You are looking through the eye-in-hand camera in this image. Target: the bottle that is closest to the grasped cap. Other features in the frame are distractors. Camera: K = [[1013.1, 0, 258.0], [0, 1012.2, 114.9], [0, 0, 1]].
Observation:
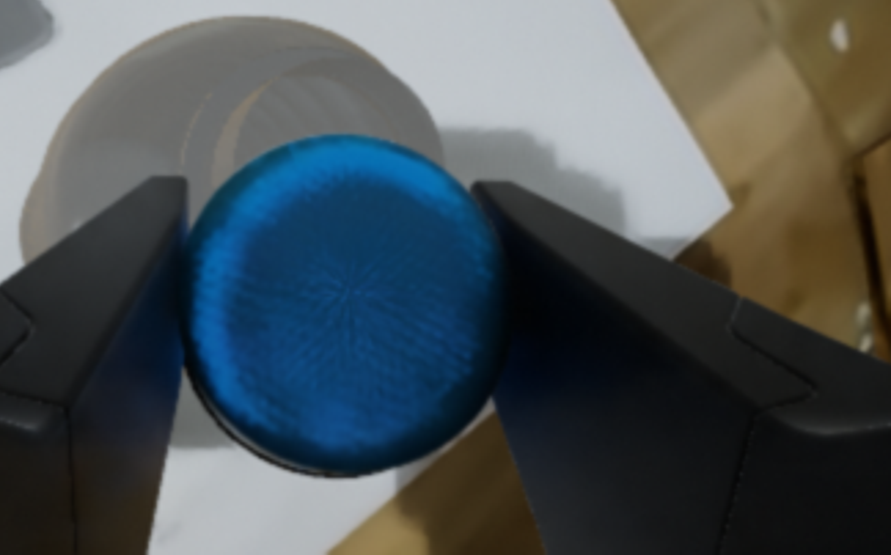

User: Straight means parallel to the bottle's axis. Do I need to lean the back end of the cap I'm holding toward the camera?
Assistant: No.

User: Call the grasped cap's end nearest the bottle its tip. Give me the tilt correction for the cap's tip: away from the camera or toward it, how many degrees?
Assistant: Toward the camera, 15.2°

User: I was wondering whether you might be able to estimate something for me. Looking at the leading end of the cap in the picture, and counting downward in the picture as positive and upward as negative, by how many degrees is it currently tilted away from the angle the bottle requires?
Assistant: +13.2°

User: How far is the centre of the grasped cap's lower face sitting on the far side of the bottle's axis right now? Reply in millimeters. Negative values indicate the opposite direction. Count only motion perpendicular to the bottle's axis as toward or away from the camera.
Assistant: -3

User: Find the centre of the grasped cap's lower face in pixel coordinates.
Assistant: (329, 317)

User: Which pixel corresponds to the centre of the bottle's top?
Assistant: (343, 168)

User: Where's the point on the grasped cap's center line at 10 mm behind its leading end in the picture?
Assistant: (341, 302)

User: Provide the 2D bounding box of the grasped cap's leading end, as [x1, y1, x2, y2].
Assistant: [176, 171, 479, 477]

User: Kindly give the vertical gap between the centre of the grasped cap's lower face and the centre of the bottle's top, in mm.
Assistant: 8

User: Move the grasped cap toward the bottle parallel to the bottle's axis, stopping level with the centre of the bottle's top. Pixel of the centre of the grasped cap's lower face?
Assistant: (303, 309)
